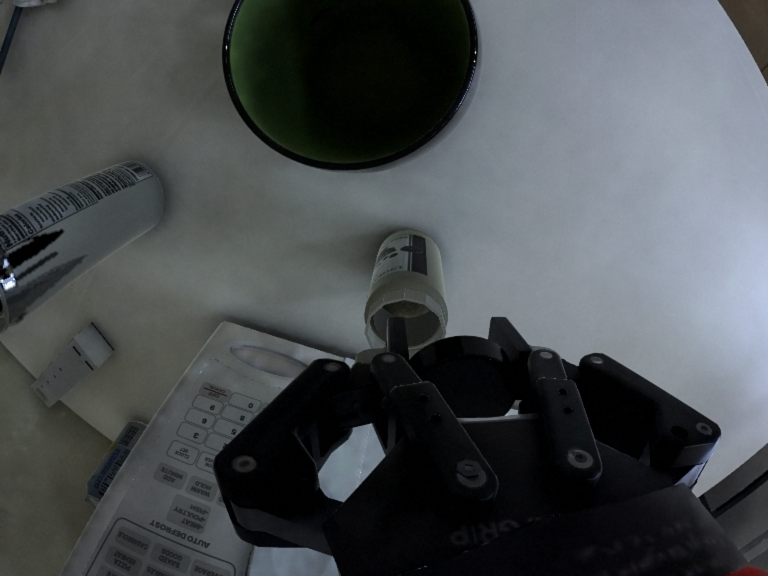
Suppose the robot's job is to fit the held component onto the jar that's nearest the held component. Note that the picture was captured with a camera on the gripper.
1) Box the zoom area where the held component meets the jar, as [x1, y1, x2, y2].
[320, 210, 600, 490]
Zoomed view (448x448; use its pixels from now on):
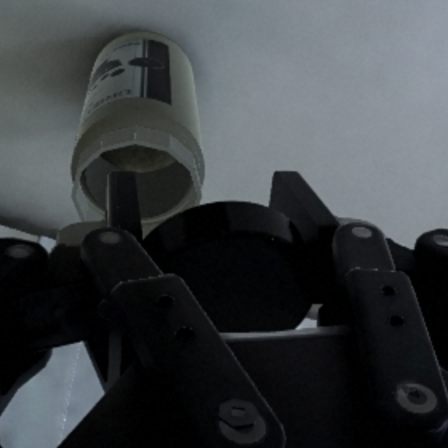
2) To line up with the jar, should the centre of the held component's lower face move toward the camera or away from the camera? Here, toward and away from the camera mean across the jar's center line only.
away
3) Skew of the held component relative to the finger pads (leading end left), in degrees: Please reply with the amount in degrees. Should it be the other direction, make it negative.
0
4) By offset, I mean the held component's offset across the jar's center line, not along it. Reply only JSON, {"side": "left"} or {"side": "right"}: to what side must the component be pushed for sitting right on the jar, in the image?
{"side": "left"}
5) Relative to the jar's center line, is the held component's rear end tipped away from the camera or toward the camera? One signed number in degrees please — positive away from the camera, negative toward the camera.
2
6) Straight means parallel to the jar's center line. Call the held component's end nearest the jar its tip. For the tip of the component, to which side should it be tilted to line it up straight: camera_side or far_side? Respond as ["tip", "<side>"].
["tip", "far_side"]
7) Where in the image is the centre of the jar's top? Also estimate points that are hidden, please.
(136, 197)
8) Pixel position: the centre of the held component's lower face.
(218, 271)
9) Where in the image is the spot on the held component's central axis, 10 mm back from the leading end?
(224, 300)
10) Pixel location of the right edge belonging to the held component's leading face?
(305, 262)
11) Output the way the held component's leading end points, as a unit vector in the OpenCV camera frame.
[-0.01, -0.50, 0.87]
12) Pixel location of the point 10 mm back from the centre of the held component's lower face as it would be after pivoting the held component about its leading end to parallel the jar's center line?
(221, 299)
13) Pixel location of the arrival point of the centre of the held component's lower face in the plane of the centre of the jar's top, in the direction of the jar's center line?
(209, 191)
